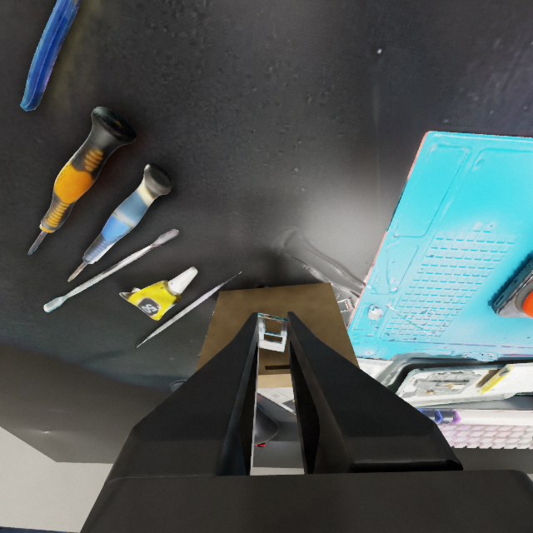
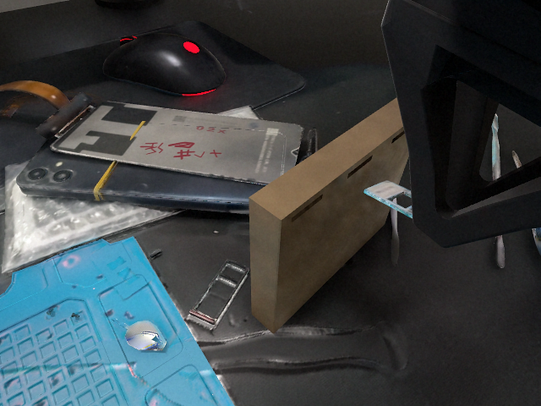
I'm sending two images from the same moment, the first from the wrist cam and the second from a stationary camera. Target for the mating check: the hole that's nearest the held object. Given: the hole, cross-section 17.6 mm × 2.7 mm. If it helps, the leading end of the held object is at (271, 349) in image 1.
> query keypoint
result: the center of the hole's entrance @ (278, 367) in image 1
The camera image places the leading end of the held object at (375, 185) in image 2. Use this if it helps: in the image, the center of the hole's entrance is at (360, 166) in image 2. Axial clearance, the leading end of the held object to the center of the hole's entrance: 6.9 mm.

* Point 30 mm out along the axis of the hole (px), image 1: (273, 336)
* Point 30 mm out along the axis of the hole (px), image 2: (427, 203)
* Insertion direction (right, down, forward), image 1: [0.13, 0.82, 0.56]
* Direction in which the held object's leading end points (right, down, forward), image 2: [-0.60, -0.43, 0.68]
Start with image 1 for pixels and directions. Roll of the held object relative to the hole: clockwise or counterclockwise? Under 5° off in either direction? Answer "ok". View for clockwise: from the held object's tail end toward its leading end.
Clockwise
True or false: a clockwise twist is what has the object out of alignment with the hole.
True
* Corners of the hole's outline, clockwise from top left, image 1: (264, 365), (292, 364), (292, 368), (264, 370)
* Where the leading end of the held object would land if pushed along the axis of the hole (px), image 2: (361, 177)
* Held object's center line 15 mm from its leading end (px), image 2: (405, 200)
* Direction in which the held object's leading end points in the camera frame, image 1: [-0.02, 0.70, 0.71]
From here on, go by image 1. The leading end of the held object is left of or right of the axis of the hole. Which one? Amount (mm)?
Left, 2.3 mm
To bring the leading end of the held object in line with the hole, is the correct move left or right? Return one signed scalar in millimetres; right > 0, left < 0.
2.3
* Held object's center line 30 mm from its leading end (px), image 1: (273, 324)
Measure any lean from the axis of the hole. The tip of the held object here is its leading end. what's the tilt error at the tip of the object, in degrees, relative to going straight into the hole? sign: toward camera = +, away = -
-12°
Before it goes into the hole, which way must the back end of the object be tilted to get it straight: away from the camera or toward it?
The back end must be tilted 12° away from the camera.
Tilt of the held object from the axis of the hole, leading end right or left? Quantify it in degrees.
Left, 7°
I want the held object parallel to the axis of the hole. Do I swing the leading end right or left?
Right
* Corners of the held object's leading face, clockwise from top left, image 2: (362, 189), (387, 179), (386, 182), (362, 191)
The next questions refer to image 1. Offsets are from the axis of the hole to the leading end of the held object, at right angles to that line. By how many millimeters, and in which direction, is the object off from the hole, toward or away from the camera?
8.8 mm away from the camera
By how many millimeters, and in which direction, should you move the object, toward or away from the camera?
8.8 mm toward the camera
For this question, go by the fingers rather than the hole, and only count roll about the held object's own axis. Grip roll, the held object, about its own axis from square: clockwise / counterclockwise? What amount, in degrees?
Clockwise, 12°
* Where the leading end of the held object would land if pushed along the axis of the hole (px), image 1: (272, 355)
